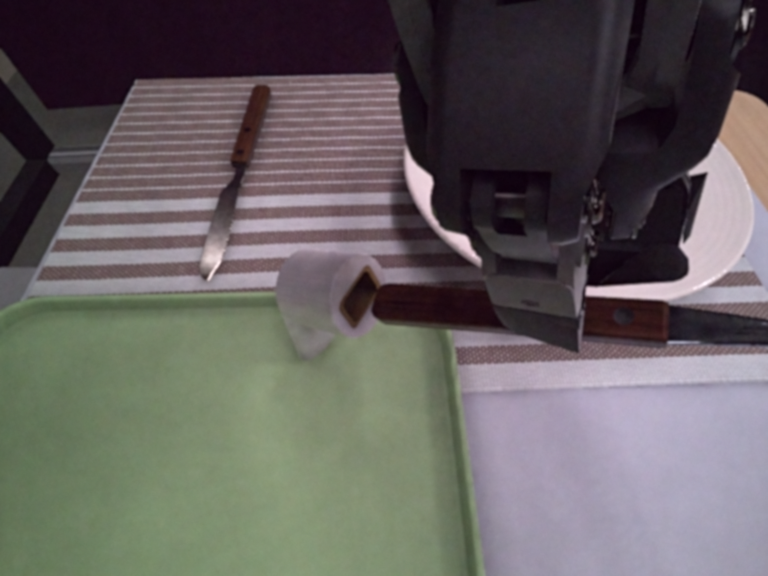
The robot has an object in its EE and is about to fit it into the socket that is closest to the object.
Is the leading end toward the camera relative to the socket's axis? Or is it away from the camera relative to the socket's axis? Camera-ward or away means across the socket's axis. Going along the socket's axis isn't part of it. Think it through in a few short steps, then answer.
Leading end at (377, 303), socket at (360, 296)
Gap along the axis ≈ 7.5 mm
Pushed straight in, it lands at (363, 300)
Its miss has a component of 3.6 px away from the camera
Scale that way ≈ 1.5 px/mm
Offset = 3.6 / 1.5 = 2.4 mm
=> Away
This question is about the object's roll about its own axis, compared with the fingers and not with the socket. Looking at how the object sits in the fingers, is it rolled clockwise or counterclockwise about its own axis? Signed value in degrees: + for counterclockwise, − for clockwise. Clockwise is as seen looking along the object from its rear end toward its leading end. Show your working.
Across its leading end, its midline runs from (372, 317) to (382, 288)
Square in the fingers, that would run from (370, 315) to (384, 291)
So it's rolled about 19° counterclockwise
=> 19
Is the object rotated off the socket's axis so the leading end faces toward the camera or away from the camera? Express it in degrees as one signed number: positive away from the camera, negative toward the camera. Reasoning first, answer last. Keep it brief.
If it were straight, the object would be seen about 53° from end-on
It's seen about 57° from end-on
Its rear end leans 57 - 53 = 4° away from the camera, so its leading end points toward the camera
=> -4
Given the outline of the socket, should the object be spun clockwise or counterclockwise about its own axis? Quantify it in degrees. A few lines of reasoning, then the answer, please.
Across its leading end, its midline runs from (372, 317) to (382, 288)
Matched to the socket, that would run from (371, 315) to (383, 290)
So it's rolled about 14° counterclockwise
=> 14° clockwise
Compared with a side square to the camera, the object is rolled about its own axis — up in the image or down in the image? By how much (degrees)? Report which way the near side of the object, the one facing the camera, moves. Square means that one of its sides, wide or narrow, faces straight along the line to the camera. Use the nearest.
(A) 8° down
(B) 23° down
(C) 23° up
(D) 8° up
C
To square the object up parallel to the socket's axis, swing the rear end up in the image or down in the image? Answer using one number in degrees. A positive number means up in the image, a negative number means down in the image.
-5
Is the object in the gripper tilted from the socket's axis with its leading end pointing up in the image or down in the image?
Down
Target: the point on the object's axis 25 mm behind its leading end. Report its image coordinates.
(432, 307)
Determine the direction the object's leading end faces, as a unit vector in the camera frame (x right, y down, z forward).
[-0.84, -0.05, 0.54]
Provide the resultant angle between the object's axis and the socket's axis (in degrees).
6
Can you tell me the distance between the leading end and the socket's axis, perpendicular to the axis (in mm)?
2.9
